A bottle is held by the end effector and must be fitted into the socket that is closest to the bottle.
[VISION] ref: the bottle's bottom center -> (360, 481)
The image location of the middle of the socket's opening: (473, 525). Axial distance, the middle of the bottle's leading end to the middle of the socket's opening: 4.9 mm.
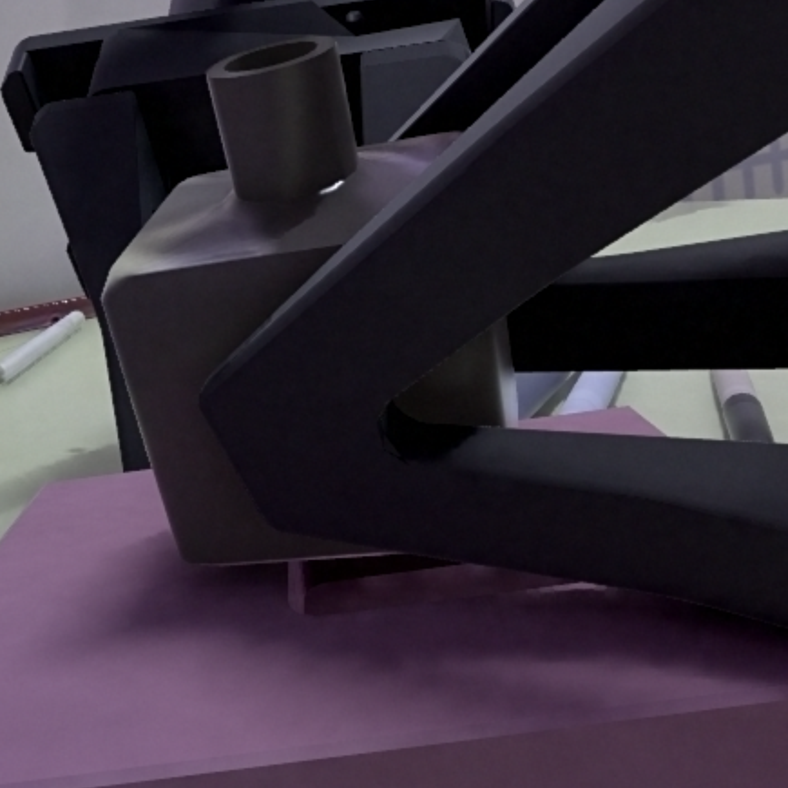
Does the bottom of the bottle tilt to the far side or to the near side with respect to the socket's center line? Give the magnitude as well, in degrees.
far side, 15°

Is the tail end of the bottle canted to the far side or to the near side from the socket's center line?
near side

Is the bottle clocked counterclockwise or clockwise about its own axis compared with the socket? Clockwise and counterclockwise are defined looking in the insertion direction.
clockwise

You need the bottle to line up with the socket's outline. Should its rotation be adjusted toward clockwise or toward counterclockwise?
It should be adjusted toward counterclockwise.

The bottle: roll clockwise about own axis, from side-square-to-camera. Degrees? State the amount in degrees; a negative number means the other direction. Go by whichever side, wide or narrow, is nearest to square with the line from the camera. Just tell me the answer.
+16

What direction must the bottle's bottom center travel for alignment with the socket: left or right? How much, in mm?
right, 11 mm

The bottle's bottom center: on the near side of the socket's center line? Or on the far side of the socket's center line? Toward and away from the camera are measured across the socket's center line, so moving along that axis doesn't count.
far side

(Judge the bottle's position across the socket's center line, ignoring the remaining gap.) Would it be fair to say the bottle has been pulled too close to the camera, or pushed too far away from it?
pushed

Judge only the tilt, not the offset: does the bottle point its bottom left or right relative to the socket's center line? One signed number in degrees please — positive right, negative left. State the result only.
+5

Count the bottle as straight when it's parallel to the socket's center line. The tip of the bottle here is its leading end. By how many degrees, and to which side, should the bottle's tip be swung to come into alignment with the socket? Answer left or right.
5 degrees, left

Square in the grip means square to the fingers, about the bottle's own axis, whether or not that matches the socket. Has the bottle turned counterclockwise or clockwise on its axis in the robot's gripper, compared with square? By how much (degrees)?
counterclockwise, 1°
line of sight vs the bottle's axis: 57°
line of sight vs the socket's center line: 69°
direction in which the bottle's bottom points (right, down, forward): [0.23, 0.90, 0.36]
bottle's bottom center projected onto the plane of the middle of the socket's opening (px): (367, 528)
